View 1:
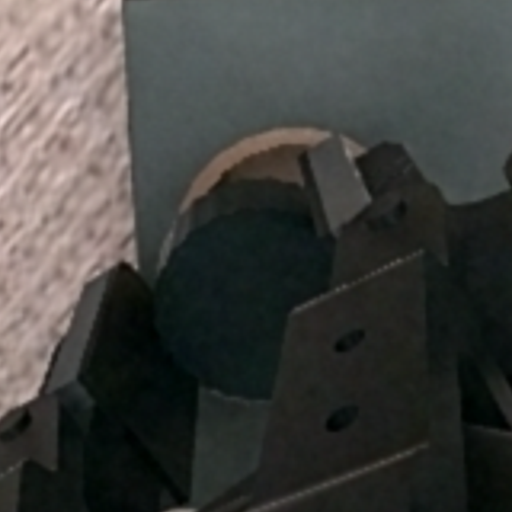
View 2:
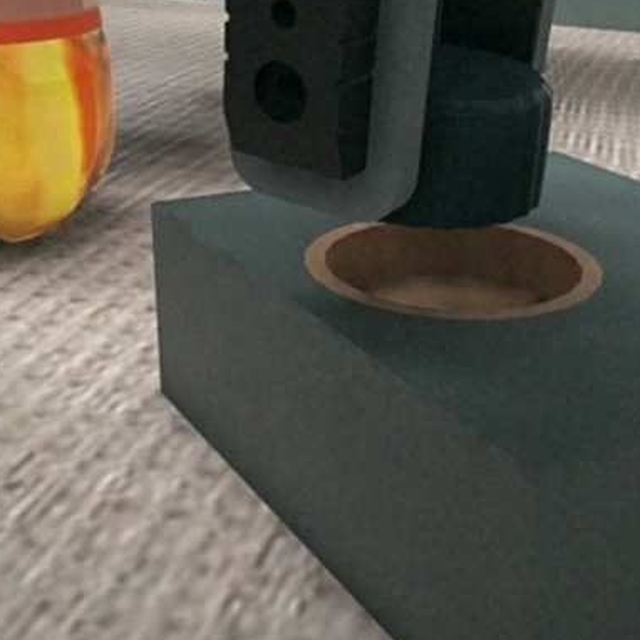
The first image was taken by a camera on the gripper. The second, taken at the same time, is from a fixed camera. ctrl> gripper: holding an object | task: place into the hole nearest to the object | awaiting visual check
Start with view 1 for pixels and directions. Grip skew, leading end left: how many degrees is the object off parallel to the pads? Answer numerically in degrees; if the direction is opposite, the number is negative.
0
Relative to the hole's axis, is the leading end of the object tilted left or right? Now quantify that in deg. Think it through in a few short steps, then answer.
Leading end at (260, 273)
10 mm back along its center line: (260, 299)
If it were straight, that would be at (261, 294)
The difference has a component of 1.0 px left
At about 6.85 px/mm, that's 1.0 / 6.85 = 0.1 mm
Its back end leans asin(0.1 / 10) = 1° that way, so its leading end points right
Answer: Right, 1°
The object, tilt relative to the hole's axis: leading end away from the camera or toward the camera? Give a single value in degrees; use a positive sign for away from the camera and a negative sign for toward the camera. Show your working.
If it were straight, the object would be seen about 18° from end-on
It's seen about 22° from end-on
Its back end leans 22 - 18 = 4° away from the camera, so its leading end points toward the camera
Answer: -4
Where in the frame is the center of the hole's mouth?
(296, 249)
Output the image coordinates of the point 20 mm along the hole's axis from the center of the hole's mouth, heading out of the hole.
(302, 287)
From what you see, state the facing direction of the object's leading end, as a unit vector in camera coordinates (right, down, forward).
[0.00, -0.36, 0.93]
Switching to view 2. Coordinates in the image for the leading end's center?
(421, 182)
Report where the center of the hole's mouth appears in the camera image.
(453, 260)
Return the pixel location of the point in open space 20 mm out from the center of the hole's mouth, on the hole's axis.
(463, 118)
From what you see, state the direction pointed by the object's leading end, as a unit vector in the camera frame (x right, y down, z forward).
[-0.09, 0.88, 0.46]
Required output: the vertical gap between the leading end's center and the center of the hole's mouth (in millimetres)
12.0 mm
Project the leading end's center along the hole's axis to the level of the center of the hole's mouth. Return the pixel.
(417, 268)
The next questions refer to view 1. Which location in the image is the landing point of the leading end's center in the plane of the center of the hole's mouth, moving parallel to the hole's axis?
(259, 251)
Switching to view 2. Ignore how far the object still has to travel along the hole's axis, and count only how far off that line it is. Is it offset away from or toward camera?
Toward
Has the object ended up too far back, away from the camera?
No
